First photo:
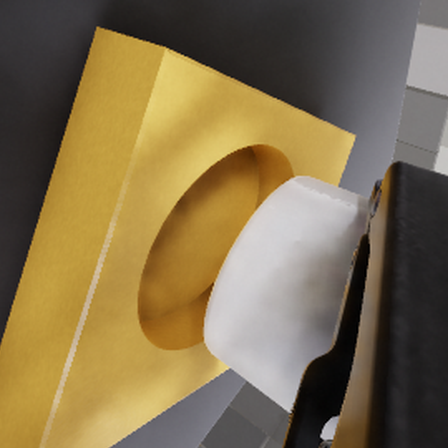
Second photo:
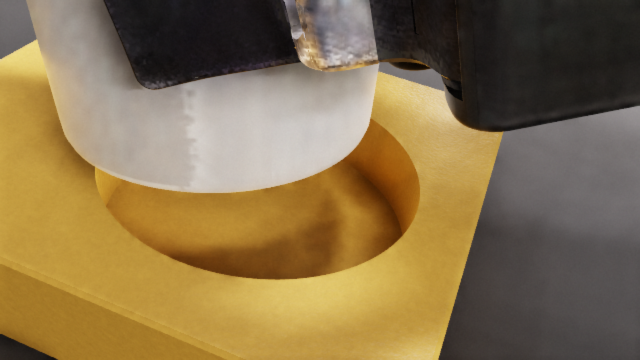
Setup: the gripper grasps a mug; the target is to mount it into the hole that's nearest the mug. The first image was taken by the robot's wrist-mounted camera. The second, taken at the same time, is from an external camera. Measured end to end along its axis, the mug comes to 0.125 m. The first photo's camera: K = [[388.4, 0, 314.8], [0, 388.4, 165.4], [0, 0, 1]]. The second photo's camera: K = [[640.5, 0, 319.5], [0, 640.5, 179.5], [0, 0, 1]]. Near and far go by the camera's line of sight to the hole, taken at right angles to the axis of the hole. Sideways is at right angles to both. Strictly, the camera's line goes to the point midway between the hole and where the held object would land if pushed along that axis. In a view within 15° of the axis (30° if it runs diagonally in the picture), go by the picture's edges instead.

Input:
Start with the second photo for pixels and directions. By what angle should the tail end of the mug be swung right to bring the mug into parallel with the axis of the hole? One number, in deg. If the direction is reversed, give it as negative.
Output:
5
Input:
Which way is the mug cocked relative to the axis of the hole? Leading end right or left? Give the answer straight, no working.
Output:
right
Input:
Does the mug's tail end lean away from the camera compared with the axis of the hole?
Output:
yes
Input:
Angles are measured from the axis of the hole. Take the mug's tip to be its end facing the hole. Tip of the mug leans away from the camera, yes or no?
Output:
No
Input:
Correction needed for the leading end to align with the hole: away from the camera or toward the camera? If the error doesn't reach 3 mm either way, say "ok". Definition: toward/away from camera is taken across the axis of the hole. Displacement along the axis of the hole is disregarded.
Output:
toward
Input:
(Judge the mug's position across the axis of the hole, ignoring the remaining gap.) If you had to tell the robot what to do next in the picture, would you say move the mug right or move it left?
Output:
I'd say move it right.
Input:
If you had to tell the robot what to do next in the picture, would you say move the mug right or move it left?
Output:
I'd say move it right.
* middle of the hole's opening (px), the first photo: (233, 245)
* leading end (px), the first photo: (264, 258)
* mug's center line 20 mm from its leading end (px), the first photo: (311, 284)
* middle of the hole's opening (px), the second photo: (262, 163)
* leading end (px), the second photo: (220, 115)
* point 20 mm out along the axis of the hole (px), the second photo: (269, 90)
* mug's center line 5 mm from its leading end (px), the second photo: (219, 96)
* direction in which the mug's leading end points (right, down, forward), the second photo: [-0.04, 0.83, 0.56]
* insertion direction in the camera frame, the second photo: [-0.13, 0.77, 0.62]
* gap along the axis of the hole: 6.2 mm
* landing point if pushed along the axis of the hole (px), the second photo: (219, 136)
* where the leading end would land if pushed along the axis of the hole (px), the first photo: (251, 251)
